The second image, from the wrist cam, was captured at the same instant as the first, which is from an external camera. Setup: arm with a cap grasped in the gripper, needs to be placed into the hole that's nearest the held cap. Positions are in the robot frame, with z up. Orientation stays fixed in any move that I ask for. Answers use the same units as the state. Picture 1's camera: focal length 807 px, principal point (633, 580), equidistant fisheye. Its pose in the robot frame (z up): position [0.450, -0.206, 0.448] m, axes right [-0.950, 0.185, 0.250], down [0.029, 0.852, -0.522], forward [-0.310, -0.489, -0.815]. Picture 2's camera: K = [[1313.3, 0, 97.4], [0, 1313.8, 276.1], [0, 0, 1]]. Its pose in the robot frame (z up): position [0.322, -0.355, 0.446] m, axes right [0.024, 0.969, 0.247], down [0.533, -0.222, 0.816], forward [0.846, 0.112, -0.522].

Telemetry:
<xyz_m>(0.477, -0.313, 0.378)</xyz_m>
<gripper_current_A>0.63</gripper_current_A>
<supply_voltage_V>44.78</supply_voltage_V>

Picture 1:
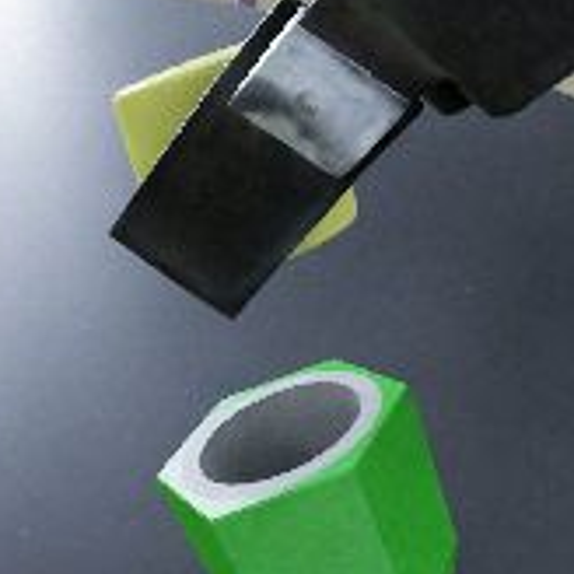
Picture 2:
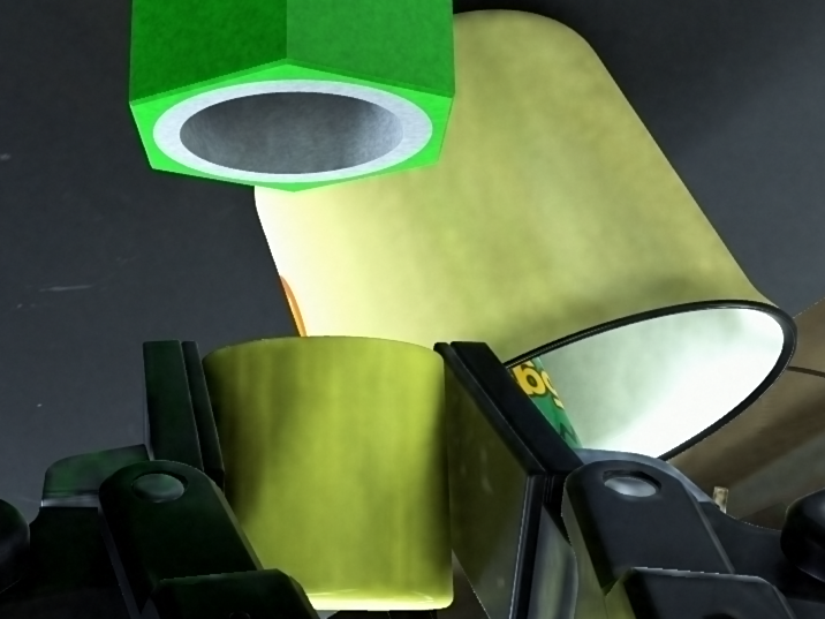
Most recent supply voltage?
44.78 V
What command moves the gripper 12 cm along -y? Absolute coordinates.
(0.477, -0.433, 0.378)
